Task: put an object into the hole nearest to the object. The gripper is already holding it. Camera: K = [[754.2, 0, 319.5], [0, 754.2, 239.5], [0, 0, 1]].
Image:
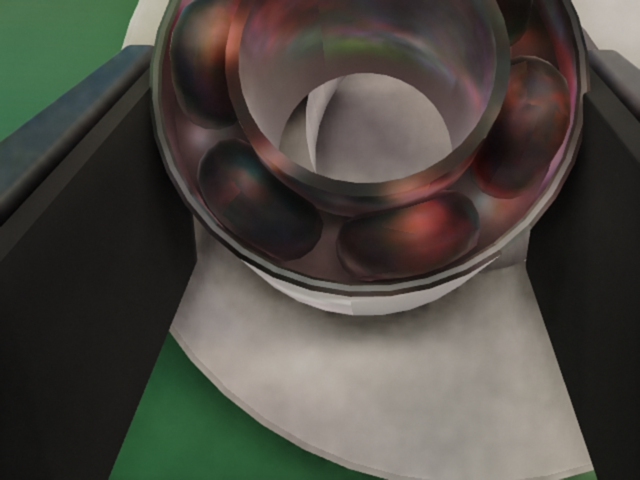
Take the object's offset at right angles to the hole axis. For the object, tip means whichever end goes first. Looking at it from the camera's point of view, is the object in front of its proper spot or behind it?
front

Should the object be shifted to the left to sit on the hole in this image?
No

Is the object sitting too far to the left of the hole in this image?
Yes

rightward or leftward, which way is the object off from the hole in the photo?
leftward
